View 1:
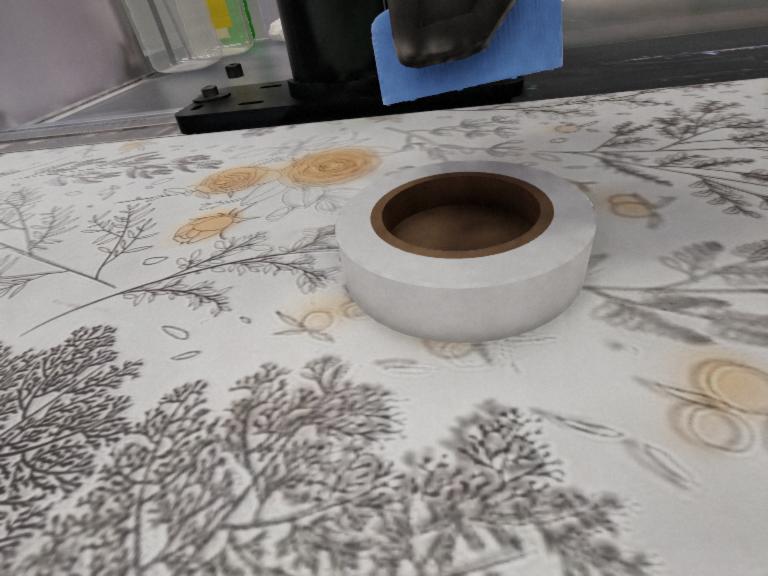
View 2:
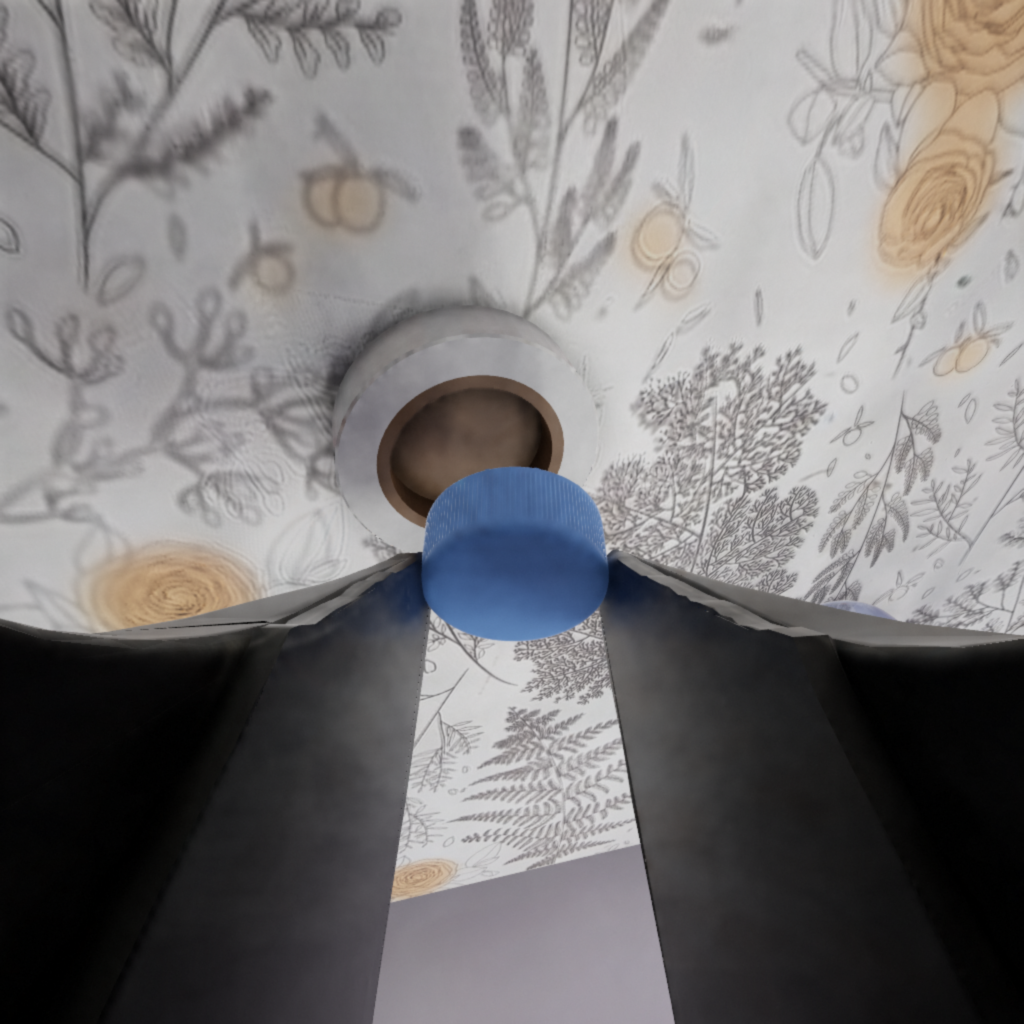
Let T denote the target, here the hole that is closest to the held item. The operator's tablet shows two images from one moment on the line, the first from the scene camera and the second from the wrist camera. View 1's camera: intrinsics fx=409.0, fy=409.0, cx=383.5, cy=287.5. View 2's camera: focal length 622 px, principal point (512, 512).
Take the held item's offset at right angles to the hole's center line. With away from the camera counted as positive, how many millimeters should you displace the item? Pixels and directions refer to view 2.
1.1 mm

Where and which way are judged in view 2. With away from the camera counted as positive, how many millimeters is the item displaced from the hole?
-1.1 mm

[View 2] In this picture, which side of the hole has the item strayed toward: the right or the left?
It has strayed toward the right.

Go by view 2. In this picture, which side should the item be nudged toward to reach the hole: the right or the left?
It should be nudged toward the left.

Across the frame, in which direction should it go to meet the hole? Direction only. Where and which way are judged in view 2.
left

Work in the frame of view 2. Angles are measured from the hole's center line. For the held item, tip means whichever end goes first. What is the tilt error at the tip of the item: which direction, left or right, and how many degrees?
Right, 14°

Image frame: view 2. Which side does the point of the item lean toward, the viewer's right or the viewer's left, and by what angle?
The viewer's right, 14°
